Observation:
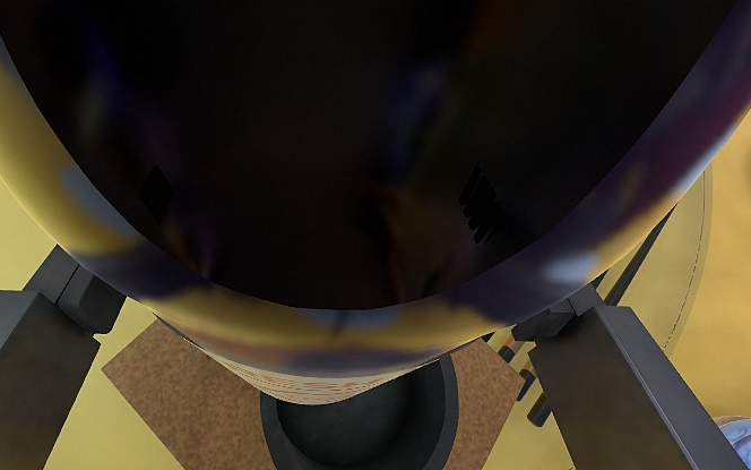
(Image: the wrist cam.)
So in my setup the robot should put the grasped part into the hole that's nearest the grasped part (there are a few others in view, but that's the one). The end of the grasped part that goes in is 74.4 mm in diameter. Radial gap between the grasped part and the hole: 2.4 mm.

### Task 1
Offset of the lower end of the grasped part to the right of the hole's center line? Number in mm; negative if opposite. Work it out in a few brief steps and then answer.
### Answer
Leading end at (312, 303), hole at (364, 386)
Gap along the axis ≈ 15.7 mm
Pushed straight in, it lands at (307, 305)
Its miss has a component of 56.2 px left
Scale that way ≈ 2.12 px/mm
Offset = 56.2 / 2.12 = 26.5 mm
Final answer: -26.5

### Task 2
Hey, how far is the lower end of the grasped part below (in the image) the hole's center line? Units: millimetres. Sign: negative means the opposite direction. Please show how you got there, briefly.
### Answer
Leading end at (312, 303), hole at (364, 386)
Gap along the axis ≈ 15.7 mm
Pushed straight in, it lands at (307, 305)
Its miss has a component of 81.6 px toward the top of the picture
Scale that way ≈ 2.39 px/mm
Offset = 81.6 / 2.39 = 34.1 mm
Final answer: -34.1

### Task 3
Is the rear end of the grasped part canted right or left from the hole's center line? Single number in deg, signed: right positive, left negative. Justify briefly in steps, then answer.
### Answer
Leading end at (312, 303)
50 mm back along its center line: (317, 254)
If it were straight, that would be at (341, 290)
The difference has a component of 22.6 px left
At about 3.33 px/mm, that's 22.6 / 3.33 = 6.8 mm
Its rear end leans asin(6.8 / 50) = 8° that way, so its leading end points right
Final answer: -8

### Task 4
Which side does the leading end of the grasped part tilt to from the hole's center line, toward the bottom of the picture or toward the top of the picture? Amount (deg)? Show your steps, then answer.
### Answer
Leading end at (312, 303)
50 mm back along its center line: (317, 254)
If it were straight, that would be at (341, 290)
The difference has a component of 36.6 px toward the top of the picture
At about 3.46 px/mm, that's 36.6 / 3.46 = 10.6 mm
Its rear end leans asin(10.6 / 50) = 12° that way, so its leading end points toward the bottom of the picture
Final answer: Down, 12°
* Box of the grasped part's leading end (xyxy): [235, 235, 388, 391]
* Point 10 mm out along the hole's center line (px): (371, 390)
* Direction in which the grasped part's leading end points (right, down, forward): [-0.06, 0.56, 0.83]
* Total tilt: 15°
